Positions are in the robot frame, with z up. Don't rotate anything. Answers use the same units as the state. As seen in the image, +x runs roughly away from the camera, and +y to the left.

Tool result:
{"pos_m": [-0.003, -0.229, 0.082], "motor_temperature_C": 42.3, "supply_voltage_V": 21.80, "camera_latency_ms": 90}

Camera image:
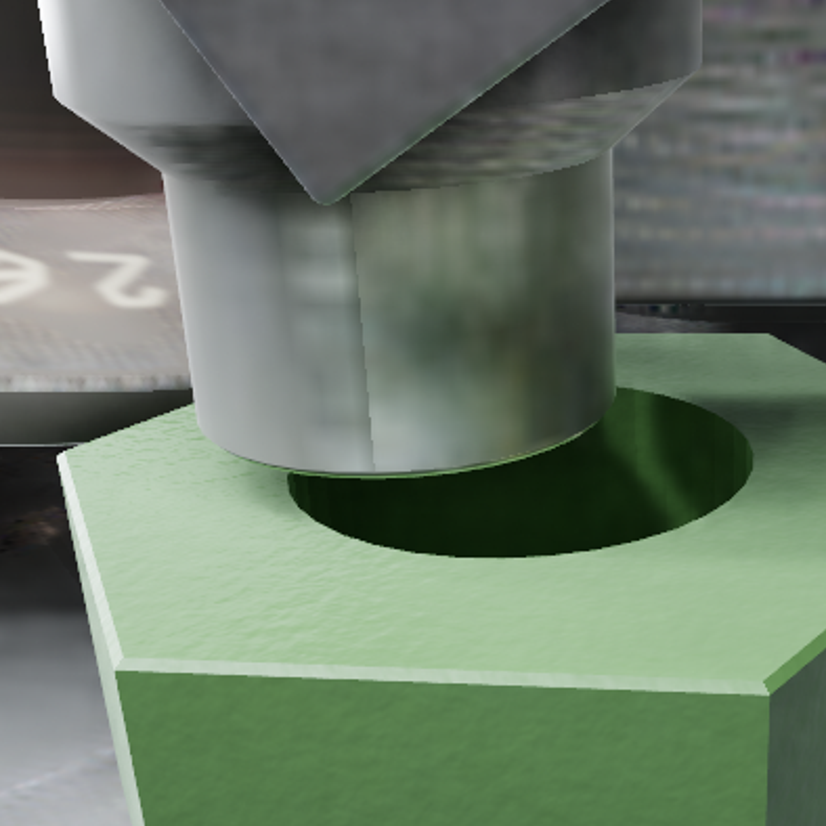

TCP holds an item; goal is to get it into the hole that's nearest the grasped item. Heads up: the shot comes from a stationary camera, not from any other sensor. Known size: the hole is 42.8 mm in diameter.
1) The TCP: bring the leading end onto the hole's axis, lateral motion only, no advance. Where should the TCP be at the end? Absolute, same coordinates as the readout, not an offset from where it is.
[-0.005, -0.239, 0.082]
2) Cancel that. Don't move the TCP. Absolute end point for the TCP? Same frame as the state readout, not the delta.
[-0.003, -0.229, 0.082]
